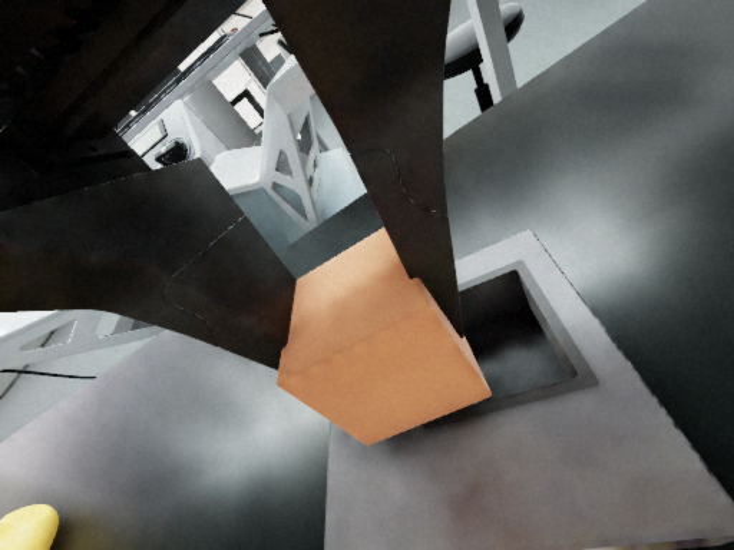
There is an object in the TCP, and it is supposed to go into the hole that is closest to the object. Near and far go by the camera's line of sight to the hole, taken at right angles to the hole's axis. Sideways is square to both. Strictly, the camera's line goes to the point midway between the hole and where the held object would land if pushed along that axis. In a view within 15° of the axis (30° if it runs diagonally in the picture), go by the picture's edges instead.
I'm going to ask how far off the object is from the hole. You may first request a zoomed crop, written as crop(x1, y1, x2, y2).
crop(270, 130, 690, 550)
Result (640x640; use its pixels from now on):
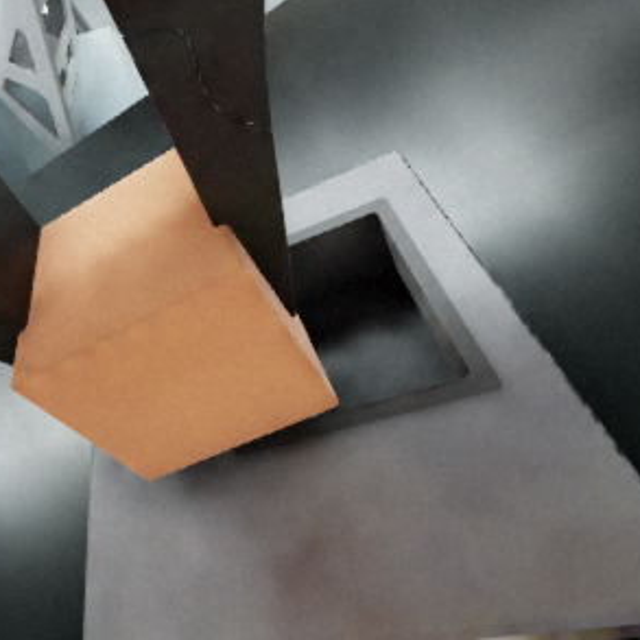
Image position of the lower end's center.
(216, 359)
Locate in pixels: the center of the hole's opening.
(316, 314)
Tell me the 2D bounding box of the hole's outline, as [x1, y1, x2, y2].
[215, 211, 472, 435]
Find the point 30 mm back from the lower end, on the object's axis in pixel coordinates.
(130, 265)
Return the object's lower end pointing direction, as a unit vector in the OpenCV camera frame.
[0.53, 0.66, 0.53]
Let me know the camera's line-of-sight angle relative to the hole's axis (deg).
32°
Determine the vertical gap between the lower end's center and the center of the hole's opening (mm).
2 mm
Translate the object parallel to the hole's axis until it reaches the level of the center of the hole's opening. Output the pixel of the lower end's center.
(221, 364)
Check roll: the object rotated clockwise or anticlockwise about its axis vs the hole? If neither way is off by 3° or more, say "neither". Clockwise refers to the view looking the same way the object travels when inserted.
Anticlockwise
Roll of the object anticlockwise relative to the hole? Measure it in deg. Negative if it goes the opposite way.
6
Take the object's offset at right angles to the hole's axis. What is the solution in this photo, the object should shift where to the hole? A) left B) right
B
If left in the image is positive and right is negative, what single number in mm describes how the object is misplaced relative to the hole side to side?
+20 mm
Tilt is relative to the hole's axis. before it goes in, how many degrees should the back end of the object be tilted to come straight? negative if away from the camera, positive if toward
+5°
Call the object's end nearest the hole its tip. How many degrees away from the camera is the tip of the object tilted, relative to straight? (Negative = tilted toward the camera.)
-5°
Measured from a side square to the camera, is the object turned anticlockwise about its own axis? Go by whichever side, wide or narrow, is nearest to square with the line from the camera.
No
